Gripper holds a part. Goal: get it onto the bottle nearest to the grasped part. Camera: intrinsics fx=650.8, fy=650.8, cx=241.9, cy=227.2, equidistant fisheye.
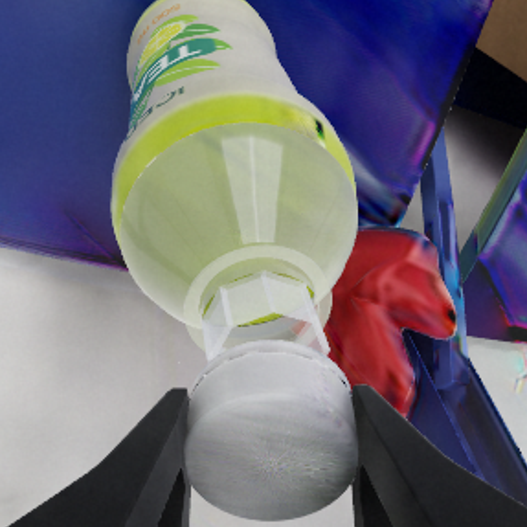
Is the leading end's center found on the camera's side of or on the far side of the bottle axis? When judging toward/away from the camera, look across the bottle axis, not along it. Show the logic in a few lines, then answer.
Leading end at (271, 408), bottle at (270, 355)
Gap along the axis ≈ 11.0 mm
Pushed straight on, it lands at (261, 368)
Its miss has a component of 10.5 px away from the camera
Scale that way ≈ 3.53 px/mm
Offset = 10.5 / 3.53 = 3.0 mm
Answer: far side
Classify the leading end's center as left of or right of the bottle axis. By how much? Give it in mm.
left, 2.3 mm
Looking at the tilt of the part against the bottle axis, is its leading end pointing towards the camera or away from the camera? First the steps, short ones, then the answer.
If it were straight, the part would be seen about 49° from end-on
It's seen about 38° from end-on
Its back end leans 49 - 38 = 11° towards the camera, so its leading end points away from the camera
Answer: away
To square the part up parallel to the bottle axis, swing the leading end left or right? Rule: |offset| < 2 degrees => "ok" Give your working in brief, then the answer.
Leading end at (271, 408)
10 mm back along its center line: (271, 443)
If it were straight, that would be at (280, 449)
The difference has a component of 7.8 px left
At about 5.68 px/mm, that's 7.8 / 5.68 = 1.4 mm
Its back end leans asin(1.4 / 10) = 8° that way, so its leading end points right
Answer: left
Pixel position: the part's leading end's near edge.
(256, 340)
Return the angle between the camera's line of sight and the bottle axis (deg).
45 degrees
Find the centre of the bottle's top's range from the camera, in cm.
12.9 cm
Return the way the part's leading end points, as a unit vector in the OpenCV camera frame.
[0.03, -0.38, 0.92]
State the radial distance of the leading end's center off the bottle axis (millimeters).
3.8 mm
